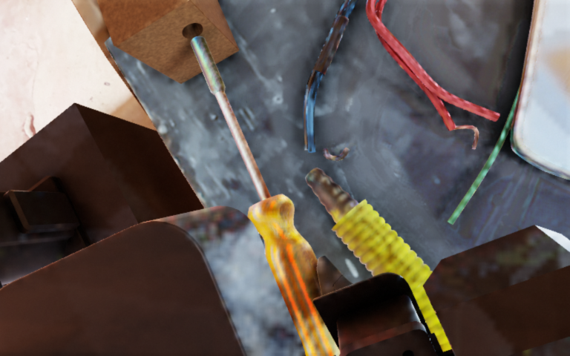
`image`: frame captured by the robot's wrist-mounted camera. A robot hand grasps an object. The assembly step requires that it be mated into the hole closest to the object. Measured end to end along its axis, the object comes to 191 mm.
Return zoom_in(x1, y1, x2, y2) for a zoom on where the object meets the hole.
zoom_in(160, 0, 260, 100)
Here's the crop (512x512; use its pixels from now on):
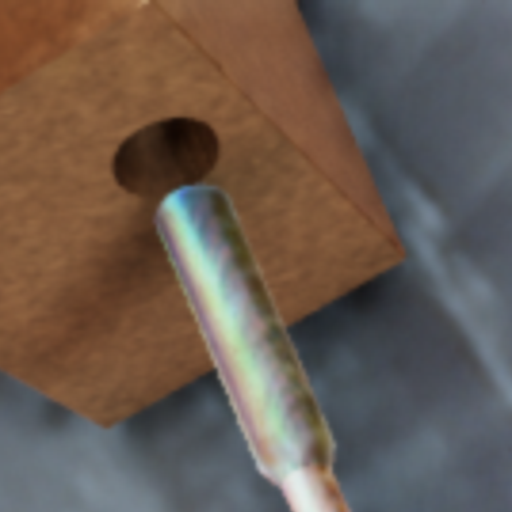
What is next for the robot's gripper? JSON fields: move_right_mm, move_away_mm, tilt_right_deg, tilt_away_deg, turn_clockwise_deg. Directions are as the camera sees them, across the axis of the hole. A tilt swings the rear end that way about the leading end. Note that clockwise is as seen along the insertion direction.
{"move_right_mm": -0.4, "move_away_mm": -6.9, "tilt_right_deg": 0, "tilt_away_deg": -1, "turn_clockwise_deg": 0}
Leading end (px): (191, 207)
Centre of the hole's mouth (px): (166, 158)
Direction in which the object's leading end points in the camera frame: [-0.39, -0.91, 0.15]
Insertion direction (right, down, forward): [-0.39, -0.91, 0.17]
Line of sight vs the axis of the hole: 56 deg
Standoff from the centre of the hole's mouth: 2 mm
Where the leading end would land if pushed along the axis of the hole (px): (184, 192)
